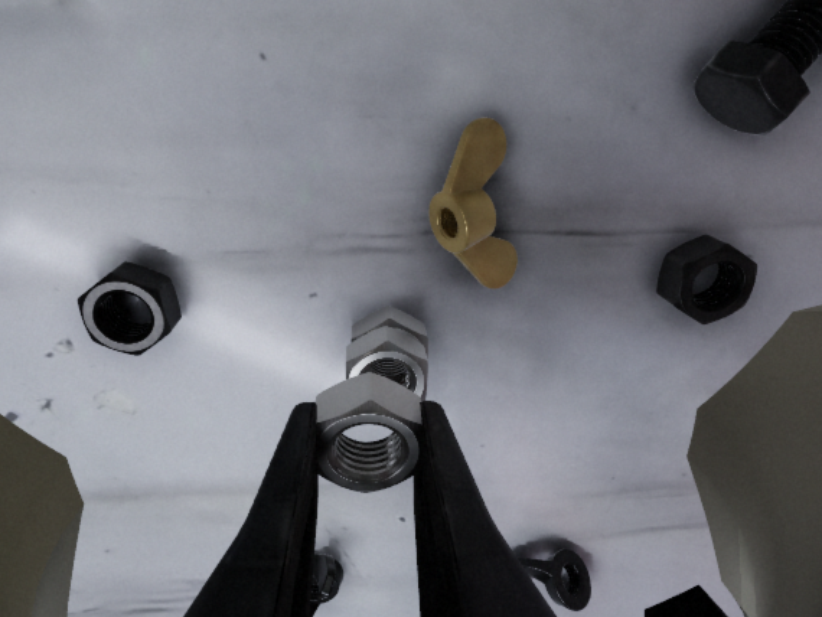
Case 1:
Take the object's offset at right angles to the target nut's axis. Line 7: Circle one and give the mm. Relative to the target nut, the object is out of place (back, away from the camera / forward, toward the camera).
Forward, toward the camera, 9 mm
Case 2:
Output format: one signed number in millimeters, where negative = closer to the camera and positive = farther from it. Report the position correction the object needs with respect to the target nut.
9
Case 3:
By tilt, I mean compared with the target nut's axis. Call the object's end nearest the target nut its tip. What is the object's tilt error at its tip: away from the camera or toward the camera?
The tip is off by 6° toward the camera.
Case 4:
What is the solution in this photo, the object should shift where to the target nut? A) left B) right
B
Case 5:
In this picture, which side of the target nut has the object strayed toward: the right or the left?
It has strayed toward the left.
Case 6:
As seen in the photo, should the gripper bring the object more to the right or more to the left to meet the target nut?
It should bring it more to the right.
